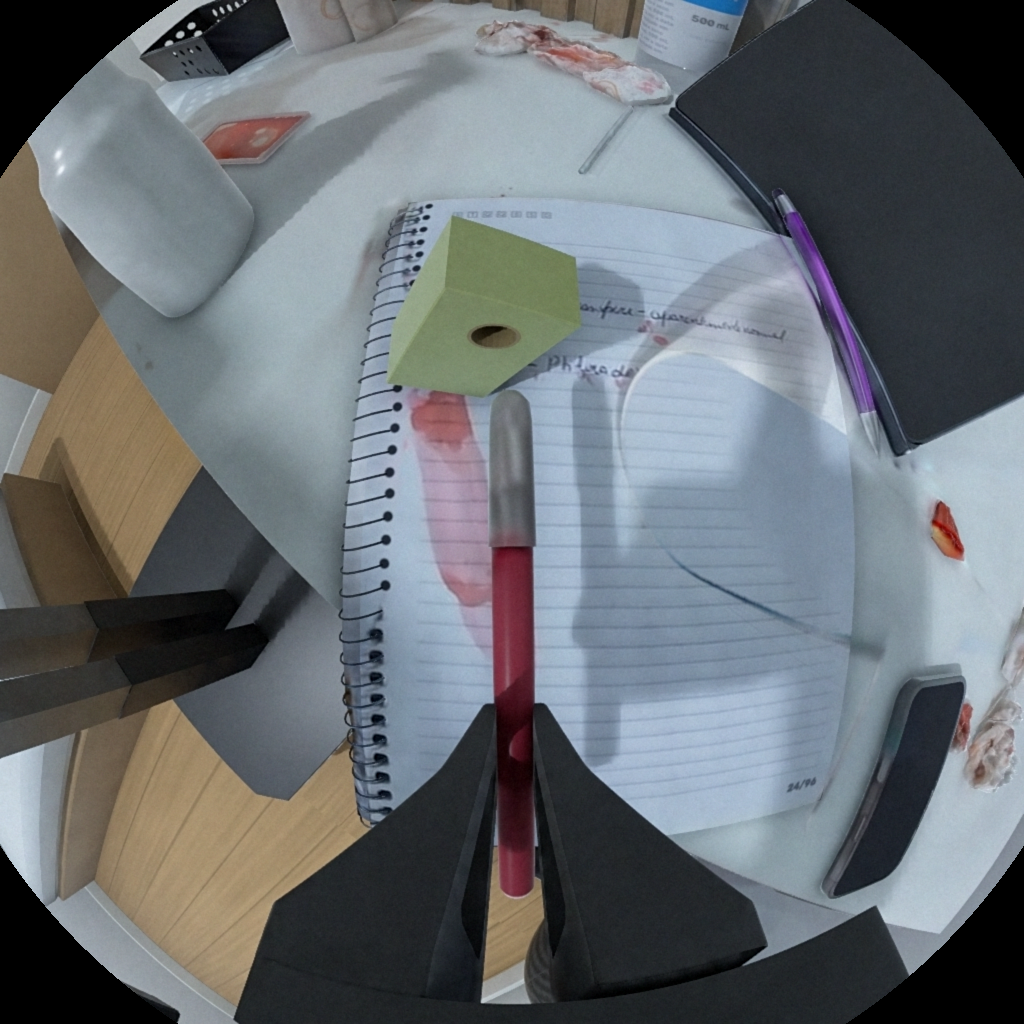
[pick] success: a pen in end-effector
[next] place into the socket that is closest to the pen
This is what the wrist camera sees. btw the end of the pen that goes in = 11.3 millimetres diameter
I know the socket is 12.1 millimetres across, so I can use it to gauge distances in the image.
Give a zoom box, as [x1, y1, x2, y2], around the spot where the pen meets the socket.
[330, 270, 650, 590]
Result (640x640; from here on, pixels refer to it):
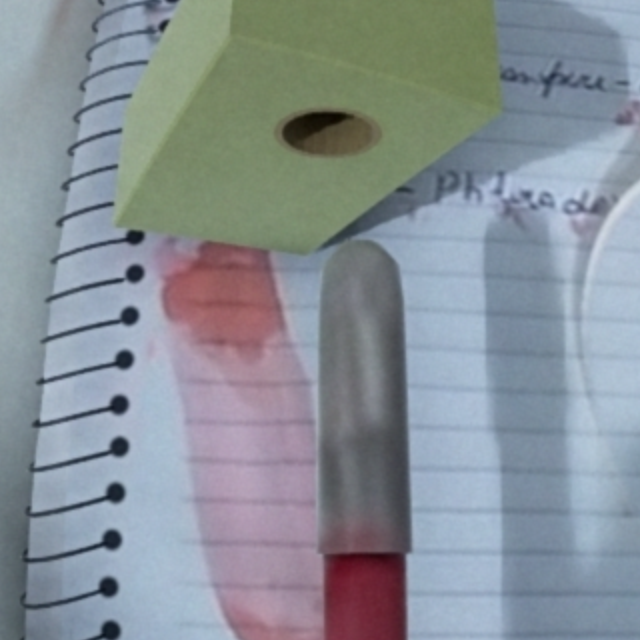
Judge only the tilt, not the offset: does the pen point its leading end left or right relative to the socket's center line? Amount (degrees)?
Left, 1°
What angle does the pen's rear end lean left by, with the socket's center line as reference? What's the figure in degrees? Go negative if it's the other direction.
-1
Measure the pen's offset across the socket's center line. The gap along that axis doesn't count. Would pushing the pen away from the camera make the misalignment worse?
Yes
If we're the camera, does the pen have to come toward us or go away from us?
toward us
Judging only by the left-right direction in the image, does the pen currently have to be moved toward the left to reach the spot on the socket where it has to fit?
Yes
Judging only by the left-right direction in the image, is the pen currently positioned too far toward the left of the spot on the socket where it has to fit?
No
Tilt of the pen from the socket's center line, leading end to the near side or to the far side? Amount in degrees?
Far side, 2°
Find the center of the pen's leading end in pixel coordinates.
[360, 244]
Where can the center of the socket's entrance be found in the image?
[328, 134]
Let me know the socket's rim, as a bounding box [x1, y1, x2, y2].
[281, 111, 374, 155]
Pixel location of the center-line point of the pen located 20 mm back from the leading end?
[362, 390]
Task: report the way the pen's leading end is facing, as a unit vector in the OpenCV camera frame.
[-0.01, -0.99, 0.13]
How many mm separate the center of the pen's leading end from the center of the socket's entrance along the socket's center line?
13.9 mm
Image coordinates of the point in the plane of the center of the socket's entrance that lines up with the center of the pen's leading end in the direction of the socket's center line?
[360, 152]
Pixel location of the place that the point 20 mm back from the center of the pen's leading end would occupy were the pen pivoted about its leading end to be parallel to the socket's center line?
[360, 391]
